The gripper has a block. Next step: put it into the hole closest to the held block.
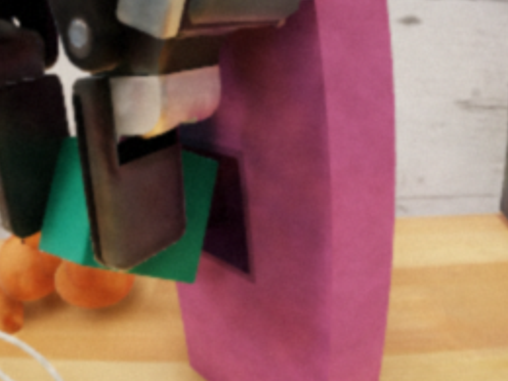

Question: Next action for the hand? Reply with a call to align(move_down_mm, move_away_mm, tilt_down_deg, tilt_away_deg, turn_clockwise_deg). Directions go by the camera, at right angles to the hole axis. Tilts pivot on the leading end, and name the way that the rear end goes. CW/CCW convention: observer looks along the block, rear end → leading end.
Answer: align(-0.3, -2.9, 30, 12, 12)

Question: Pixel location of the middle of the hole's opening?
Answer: [206, 204]

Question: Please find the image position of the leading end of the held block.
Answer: [173, 219]

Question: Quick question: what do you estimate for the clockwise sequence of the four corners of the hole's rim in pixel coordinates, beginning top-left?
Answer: [165, 140], [237, 158], [250, 275], [182, 239]

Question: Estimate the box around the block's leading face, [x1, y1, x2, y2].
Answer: [134, 161, 220, 284]

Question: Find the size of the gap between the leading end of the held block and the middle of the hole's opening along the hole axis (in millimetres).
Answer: 9 mm

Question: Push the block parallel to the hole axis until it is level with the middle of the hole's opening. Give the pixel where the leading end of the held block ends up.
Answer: [201, 207]

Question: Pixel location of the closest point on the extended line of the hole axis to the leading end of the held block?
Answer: [178, 216]

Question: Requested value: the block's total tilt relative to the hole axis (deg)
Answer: 32 degrees
